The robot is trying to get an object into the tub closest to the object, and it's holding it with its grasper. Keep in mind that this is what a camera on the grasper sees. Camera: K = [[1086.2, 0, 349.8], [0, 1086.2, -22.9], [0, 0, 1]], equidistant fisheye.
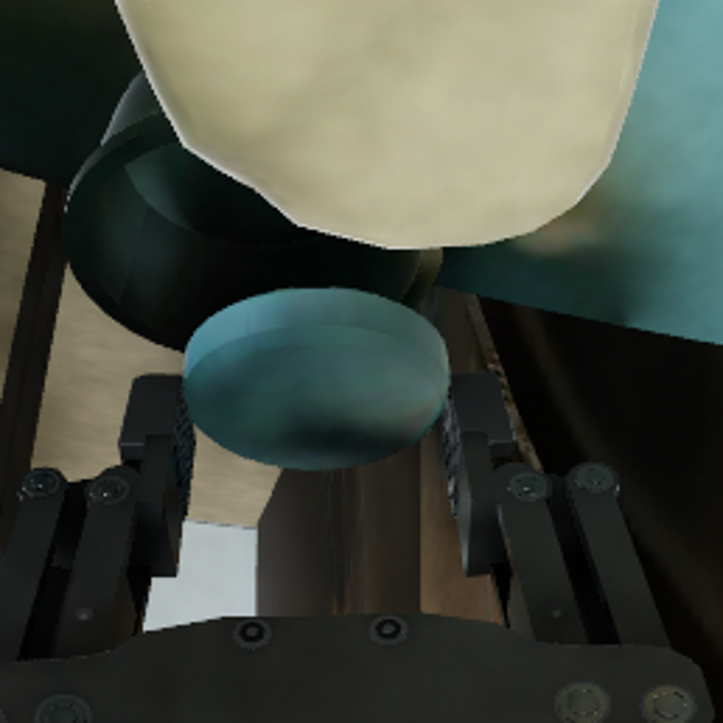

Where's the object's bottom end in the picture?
[316, 357]

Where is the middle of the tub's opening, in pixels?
[251, 255]

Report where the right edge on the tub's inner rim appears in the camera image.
[421, 256]

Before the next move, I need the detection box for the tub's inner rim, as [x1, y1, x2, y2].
[84, 132, 422, 353]

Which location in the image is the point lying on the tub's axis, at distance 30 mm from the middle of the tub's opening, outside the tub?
[247, 387]

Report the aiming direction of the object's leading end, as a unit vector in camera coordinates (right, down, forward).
[-0.03, -0.58, 0.81]

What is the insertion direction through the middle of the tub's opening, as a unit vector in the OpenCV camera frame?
[-0.04, -0.57, 0.82]

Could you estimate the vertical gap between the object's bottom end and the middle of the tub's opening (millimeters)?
26.7

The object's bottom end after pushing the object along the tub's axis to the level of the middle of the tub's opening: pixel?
[314, 240]

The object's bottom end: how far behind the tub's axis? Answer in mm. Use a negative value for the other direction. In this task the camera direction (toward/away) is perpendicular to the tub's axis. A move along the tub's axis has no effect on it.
-4.5

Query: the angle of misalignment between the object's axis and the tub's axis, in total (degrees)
0.9
